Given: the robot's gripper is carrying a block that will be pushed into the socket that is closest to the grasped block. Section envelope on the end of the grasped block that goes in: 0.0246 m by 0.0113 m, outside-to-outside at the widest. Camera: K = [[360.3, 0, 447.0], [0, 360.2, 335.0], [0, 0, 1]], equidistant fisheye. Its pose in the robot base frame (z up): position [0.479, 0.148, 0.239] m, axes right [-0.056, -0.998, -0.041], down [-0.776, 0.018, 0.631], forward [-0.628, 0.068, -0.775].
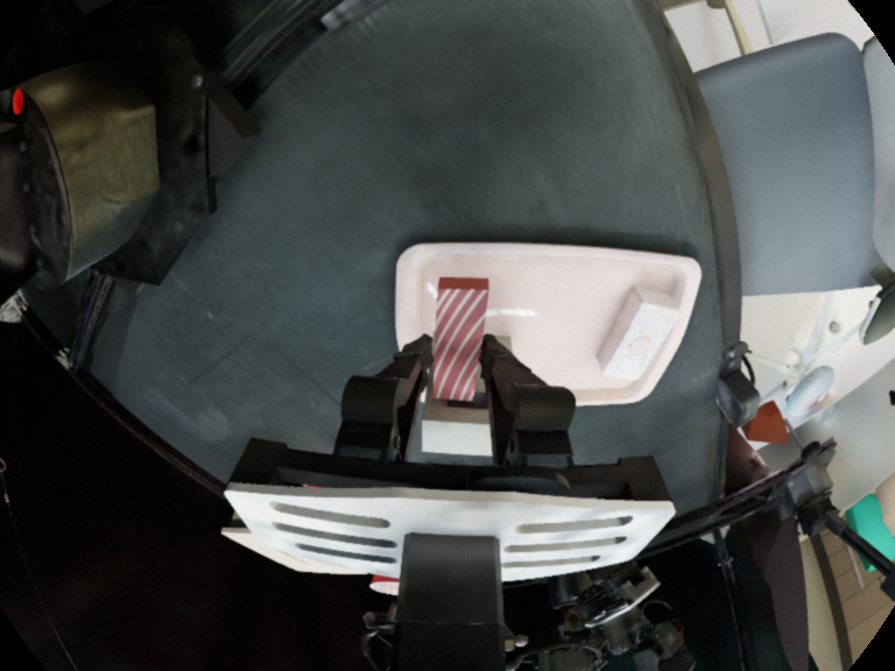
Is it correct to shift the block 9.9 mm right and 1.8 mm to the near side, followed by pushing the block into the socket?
Not yet. Tilt the block's rear end 2 deg to the near side, pivoting on its leading end. Then make that move, and slide it straight in.
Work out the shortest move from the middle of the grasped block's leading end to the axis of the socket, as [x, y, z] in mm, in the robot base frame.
[-1.0, -9.7, 2.5]
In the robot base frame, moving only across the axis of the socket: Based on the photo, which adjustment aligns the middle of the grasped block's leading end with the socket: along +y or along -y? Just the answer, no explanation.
-y
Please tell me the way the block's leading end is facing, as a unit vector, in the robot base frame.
[-0.99, 0.10, 0.04]
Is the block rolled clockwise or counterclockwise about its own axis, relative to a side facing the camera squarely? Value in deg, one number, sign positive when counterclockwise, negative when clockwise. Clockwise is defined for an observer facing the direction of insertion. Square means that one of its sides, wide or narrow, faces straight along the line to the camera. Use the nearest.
0
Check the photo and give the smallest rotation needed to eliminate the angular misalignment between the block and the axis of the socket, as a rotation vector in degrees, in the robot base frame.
[0, -2, 0]
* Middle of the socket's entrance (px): (468, 399)
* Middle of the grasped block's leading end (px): (453, 393)
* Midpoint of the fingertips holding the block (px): (457, 343)
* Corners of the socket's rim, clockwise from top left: (447, 389), (490, 392), (490, 409), (446, 406)
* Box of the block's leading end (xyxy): [432, 385, 473, 401]
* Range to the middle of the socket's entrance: 22.2 cm
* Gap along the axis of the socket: 2.2 mm
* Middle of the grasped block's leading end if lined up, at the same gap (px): (469, 397)
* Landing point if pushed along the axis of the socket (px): (453, 395)
